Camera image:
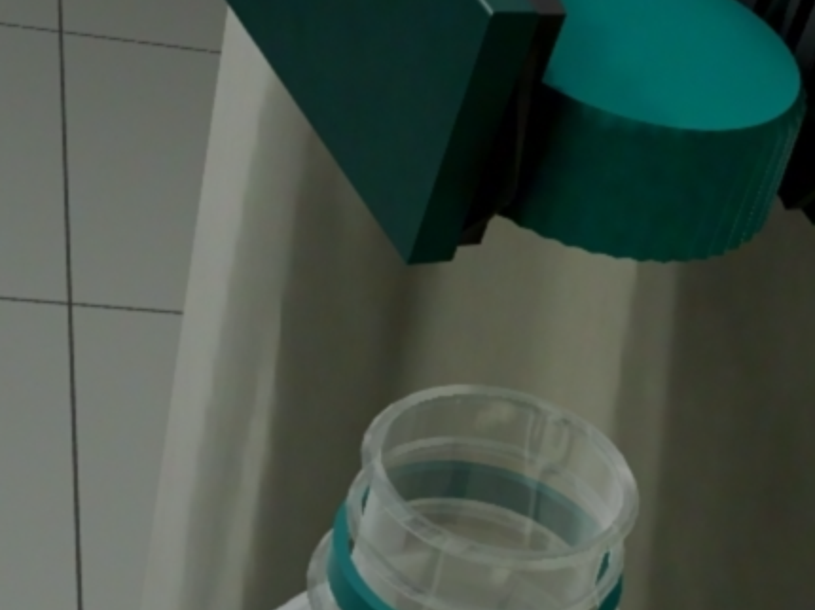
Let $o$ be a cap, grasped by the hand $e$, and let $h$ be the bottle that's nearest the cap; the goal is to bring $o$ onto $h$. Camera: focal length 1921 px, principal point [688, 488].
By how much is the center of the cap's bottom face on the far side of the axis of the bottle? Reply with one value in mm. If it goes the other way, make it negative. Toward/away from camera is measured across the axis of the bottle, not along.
-0.4
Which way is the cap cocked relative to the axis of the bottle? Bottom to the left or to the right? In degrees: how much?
left, 1 degree
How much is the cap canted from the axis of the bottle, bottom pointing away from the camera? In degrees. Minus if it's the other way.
3
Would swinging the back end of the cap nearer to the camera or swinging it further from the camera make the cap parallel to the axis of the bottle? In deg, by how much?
further, 3 degrees
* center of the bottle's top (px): [504, 466]
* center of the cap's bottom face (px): [597, 152]
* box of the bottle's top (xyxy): [363, 381, 641, 558]
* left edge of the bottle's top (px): [365, 427]
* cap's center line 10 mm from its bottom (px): [628, 52]
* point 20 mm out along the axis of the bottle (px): [551, 298]
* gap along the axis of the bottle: 35.9 mm
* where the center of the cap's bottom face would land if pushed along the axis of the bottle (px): [507, 469]
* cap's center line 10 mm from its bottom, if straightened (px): [626, 49]
